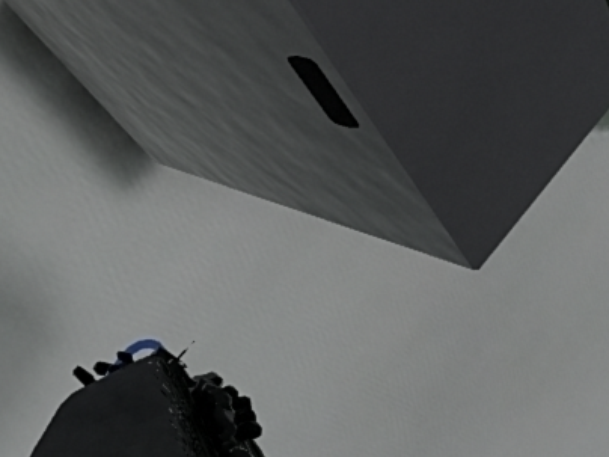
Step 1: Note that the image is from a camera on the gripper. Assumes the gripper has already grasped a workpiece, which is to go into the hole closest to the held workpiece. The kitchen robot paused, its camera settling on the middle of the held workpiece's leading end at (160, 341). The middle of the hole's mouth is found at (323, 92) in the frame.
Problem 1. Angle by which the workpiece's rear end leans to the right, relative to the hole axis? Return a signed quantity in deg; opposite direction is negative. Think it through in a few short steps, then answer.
Leading end at (160, 341)
10 mm back along its center line: (109, 413)
If it were straight, that would be at (104, 409)
The difference has a component of 6.2 px to the right
At about 8.76 px/mm, that's 6.2 / 8.76 = 0.7 mm
Its rear end leans asin(0.7 / 10) = 4° that way, so its leading end points to the left
So: 4
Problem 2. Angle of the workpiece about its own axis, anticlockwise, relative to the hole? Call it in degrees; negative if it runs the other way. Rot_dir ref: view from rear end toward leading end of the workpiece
-10
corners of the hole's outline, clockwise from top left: (282, 54), (312, 56), (363, 130), (333, 124)
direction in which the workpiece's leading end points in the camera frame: [0.57, -0.82, -0.05]
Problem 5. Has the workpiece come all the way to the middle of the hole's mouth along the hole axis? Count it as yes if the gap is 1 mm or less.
no
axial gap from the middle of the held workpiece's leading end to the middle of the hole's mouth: 34.1 mm
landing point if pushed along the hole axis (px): (347, 112)
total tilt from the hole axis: 6°
